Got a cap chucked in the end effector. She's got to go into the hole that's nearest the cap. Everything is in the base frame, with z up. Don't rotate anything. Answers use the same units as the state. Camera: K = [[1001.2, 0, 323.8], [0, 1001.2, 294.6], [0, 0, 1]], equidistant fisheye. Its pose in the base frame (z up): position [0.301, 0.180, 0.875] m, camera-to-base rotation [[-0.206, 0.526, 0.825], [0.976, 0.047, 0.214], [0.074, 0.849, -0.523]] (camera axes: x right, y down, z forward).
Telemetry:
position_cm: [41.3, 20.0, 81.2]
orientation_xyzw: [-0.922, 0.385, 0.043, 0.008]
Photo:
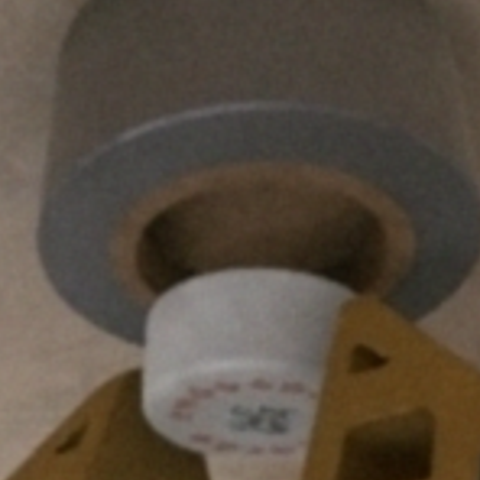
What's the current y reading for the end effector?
20.0 cm
